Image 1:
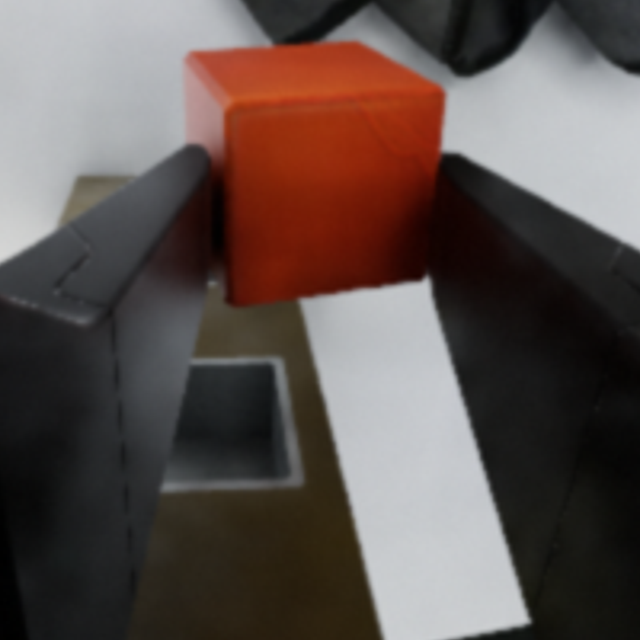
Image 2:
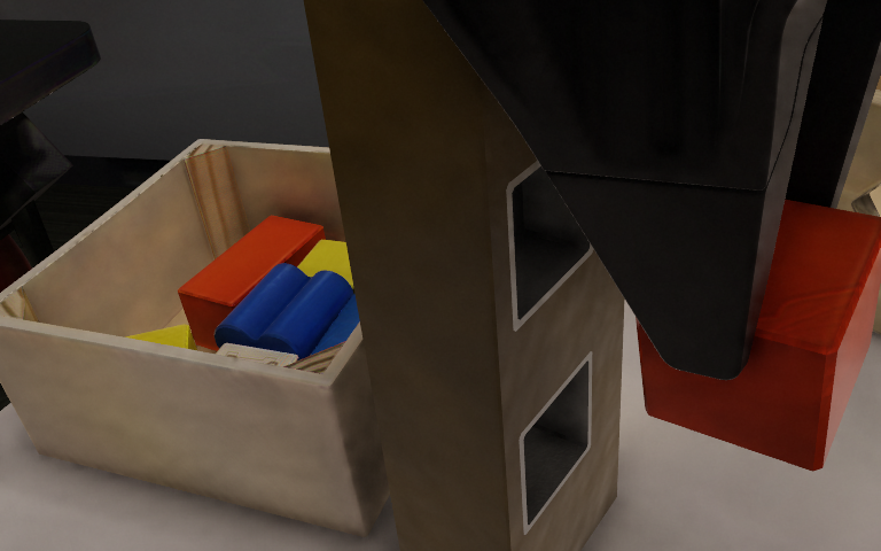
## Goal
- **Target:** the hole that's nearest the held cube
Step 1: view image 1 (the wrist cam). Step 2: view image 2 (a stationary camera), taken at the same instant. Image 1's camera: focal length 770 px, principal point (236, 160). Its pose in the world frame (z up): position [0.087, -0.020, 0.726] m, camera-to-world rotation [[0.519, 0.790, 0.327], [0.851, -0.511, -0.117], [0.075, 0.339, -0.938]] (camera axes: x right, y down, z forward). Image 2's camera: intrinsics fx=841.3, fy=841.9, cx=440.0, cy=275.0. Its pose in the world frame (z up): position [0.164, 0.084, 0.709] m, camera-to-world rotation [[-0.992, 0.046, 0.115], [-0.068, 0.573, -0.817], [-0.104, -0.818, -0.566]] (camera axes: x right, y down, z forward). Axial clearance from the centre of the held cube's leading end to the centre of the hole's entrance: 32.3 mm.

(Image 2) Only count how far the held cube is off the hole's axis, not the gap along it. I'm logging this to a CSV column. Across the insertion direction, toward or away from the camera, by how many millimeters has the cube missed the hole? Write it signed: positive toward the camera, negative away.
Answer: 15.5
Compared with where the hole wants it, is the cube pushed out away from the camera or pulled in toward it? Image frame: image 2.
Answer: Pulled in
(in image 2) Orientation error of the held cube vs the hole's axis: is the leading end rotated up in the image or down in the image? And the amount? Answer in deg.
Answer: Down, 2°
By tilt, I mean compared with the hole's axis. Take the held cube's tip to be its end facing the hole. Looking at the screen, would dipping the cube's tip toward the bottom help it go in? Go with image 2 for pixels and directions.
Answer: No
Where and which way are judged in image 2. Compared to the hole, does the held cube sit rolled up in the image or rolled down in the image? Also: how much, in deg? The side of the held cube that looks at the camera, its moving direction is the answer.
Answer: Down, 12°
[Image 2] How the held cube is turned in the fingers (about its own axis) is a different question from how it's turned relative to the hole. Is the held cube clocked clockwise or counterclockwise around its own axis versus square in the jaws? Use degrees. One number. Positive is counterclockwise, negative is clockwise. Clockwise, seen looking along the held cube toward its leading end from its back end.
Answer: 17
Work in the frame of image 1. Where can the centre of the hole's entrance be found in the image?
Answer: (189, 416)
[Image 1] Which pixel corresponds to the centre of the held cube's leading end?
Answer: (298, 249)
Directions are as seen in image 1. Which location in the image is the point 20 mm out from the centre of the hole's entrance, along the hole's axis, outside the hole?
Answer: (187, 314)
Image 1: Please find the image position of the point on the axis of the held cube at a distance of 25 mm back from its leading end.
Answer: (303, 93)
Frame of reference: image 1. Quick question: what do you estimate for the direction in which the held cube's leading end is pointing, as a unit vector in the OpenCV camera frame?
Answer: [0.00, 0.93, 0.37]
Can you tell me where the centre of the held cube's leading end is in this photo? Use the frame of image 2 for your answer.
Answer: (673, 299)
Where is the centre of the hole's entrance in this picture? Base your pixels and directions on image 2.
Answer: (555, 222)
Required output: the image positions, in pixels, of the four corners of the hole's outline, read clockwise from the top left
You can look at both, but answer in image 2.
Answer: (511, 189), (591, 125), (590, 249), (518, 322)
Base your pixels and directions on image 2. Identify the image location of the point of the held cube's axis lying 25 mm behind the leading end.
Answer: (829, 340)
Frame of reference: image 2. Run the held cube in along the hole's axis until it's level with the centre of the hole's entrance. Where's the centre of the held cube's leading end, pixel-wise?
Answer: (510, 252)
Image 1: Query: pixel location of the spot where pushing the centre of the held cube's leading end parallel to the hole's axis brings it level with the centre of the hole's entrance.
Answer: (292, 423)
